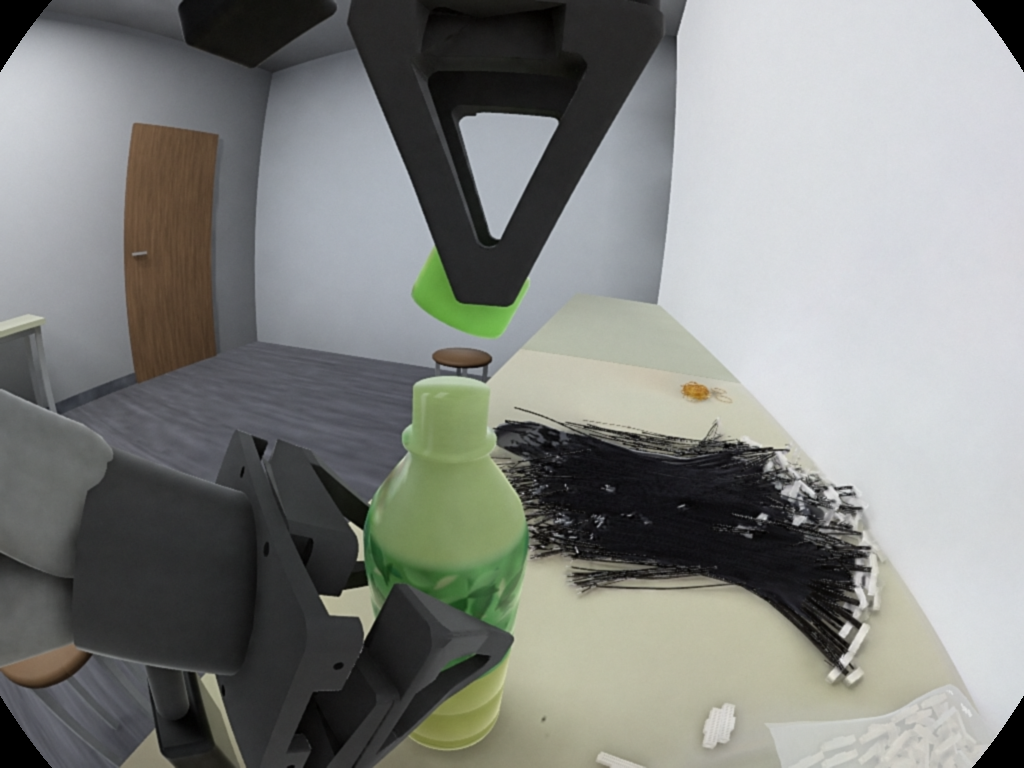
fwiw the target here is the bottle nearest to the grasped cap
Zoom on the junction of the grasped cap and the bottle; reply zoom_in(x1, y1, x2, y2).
zoom_in(380, 270, 570, 460)
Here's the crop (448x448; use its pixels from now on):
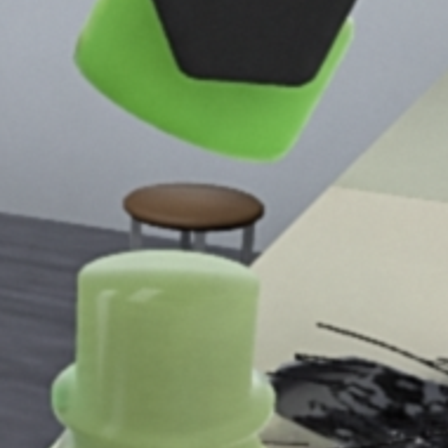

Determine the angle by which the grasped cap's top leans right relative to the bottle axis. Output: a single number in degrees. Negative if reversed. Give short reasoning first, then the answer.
Leading end at x=181, y=99
10 mm back along its center line: x=216, y=30
If it were straight, that would be at x=186, y=20
The difference has a component of 30.5 px right
At about 8.11 px/mm, that's 30.5 / 8.11 = 3.8 mm
Its top leans asin(3.8 / 10) = 22° that way, so its leading end points left
Answer: 22

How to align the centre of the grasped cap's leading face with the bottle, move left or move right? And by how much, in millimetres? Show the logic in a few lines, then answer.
Leading end at x=181, y=99, bottle at x=169, y=277
Gap along the axis ≈ 23.7 mm
Pushed straight on, it lands at x=172, y=277
Its miss has a component of 3.3 px right
Scale that way ≈ 7.55 px/mm
Offset = 3.3 / 7.55 = 0.4 mm
Answer: Left, 0.4 mm

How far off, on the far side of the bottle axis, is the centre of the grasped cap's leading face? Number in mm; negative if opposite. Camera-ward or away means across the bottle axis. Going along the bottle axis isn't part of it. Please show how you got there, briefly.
Leading end at x=181, y=99, bottle at x=169, y=277
Gap along the axis ≈ 23.7 mm
Pushed straight on, it lands at x=172, y=277
Its miss has a component of 0.5 px to the near side
Scale that way ≈ 2.54 px/mm
Offset = 0.5 / 2.54 = 0.2 mm
Answer: -0.2

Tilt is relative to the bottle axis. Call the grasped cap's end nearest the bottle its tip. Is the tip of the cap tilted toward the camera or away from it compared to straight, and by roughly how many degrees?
Away from the camera, 8°

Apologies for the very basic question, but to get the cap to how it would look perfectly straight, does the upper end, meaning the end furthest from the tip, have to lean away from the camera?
Yes

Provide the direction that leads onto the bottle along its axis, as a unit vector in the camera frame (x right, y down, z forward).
[-0.09, 0.94, 0.32]

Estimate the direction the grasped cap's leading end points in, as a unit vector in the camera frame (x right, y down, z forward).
[-0.47, 0.81, 0.36]

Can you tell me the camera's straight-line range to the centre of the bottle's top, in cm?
12.9 cm

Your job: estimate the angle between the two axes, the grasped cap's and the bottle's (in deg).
23 deg
